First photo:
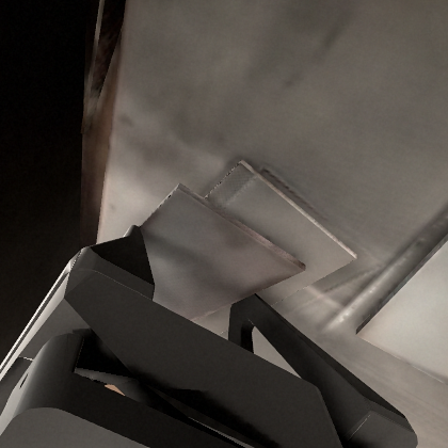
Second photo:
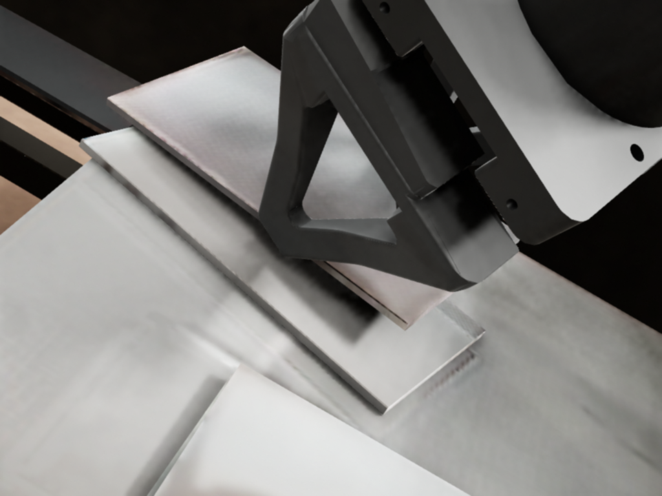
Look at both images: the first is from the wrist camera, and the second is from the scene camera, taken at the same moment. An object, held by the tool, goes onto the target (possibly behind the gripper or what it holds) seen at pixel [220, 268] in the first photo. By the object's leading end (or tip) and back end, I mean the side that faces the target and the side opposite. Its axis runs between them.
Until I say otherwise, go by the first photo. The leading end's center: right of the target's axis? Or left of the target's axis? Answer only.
Left
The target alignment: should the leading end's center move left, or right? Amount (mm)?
Right, 18.3 mm
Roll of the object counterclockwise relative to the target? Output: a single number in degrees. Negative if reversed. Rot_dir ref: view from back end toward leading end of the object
-1.5
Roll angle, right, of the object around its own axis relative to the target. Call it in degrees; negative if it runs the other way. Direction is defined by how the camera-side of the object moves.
1.5
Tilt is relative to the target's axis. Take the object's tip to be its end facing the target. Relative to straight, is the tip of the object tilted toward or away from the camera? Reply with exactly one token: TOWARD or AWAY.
TOWARD
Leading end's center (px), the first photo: [176, 272]
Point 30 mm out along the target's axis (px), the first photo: [197, 318]
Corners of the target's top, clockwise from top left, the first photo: [239, 161], [358, 259], [207, 342], [129, 274]
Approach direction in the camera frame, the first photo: [0.41, -0.43, 0.80]
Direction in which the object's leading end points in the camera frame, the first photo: [0.30, -0.60, 0.74]
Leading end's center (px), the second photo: [313, 173]
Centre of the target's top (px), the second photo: [289, 237]
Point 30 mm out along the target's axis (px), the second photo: [334, 154]
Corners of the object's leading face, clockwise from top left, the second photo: [106, 105], [242, 53], [518, 241], [404, 331]
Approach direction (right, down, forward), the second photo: [-0.43, 0.74, 0.51]
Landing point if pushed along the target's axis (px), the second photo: [296, 204]
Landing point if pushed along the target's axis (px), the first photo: [185, 255]
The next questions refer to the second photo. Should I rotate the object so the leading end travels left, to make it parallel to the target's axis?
Yes
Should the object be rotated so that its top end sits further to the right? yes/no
yes
